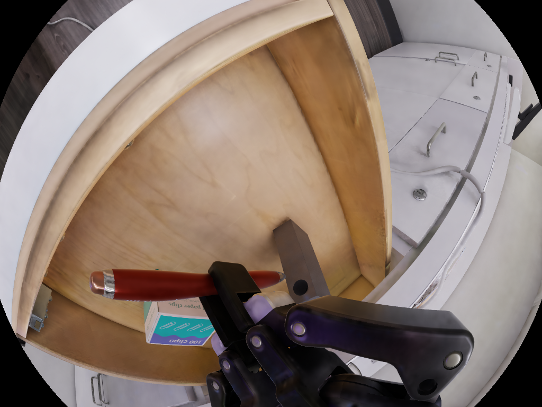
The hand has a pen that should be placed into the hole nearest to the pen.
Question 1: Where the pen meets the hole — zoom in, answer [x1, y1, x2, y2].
[220, 230, 320, 330]
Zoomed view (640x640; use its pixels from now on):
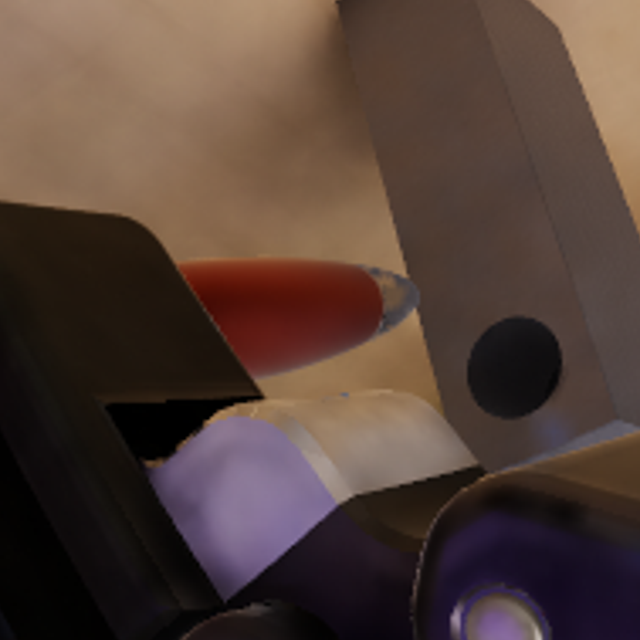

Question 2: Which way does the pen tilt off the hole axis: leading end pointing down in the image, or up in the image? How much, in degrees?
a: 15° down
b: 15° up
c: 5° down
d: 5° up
b

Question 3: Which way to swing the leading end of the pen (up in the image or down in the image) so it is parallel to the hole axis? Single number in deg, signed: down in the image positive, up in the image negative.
15

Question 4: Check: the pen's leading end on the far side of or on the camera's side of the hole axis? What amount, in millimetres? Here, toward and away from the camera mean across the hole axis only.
Far side, 2.4 mm

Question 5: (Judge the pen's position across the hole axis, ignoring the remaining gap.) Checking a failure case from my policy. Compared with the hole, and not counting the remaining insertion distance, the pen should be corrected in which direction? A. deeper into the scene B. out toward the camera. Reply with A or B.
B

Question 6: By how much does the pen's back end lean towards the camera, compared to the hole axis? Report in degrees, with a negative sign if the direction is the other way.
12
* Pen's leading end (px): [407, 296]
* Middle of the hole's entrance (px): [513, 367]
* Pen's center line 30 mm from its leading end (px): [278, 313]
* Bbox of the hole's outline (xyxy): [467, 316, 561, 418]
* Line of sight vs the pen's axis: 27°
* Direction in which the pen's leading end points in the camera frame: [0.51, 0.25, 0.82]
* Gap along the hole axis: 27.8 mm
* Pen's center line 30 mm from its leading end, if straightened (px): [262, 228]
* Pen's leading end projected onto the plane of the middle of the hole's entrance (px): [509, 341]
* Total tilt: 19°
